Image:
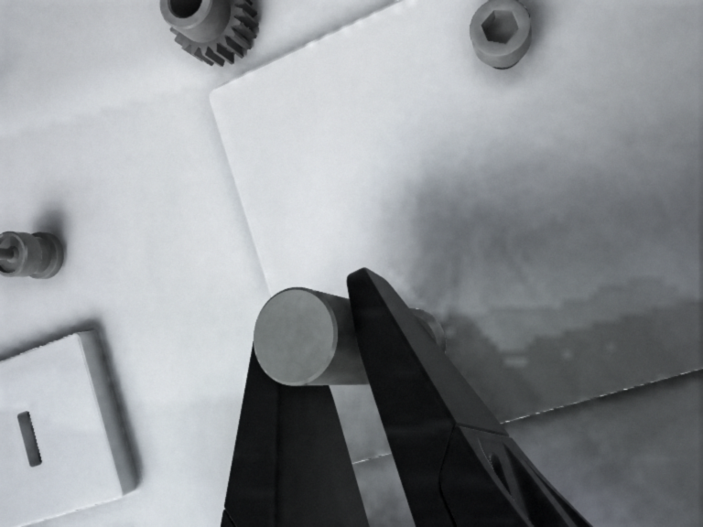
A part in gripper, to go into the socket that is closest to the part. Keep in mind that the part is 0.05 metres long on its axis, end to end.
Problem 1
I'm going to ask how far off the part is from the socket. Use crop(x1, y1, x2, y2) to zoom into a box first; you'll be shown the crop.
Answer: crop(280, 260, 510, 490)
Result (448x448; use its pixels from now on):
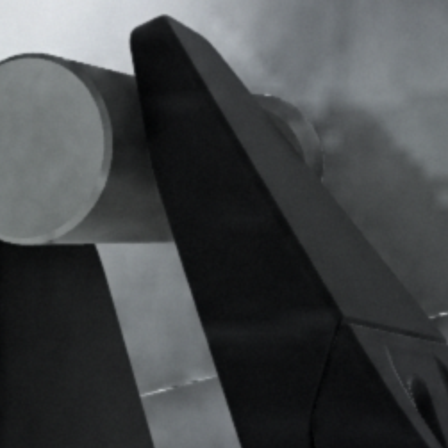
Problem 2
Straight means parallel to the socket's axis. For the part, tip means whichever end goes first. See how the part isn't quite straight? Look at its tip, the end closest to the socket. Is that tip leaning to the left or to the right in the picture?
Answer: Right
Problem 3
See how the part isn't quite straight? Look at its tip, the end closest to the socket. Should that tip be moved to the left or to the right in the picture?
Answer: Left
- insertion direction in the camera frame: [0.29, 0.02, 0.96]
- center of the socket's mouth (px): (255, 161)
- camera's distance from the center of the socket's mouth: 15.7 cm
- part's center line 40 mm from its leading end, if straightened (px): (149, 221)
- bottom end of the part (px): (242, 172)
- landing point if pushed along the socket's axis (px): (254, 166)
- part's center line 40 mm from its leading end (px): (79, 153)
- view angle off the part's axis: 22°
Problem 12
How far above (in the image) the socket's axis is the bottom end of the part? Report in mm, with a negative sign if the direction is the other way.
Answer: -0.6
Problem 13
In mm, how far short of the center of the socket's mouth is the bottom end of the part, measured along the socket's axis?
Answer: Hard to tell when looking along the axis: roughly 1 to 18 mm. A side view would settle it.
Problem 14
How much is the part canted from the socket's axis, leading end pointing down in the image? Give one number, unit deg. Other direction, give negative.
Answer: +8
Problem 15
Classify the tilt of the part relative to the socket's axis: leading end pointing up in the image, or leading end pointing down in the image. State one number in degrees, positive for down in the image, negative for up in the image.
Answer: +8
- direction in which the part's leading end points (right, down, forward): [0.44, 0.16, 0.88]
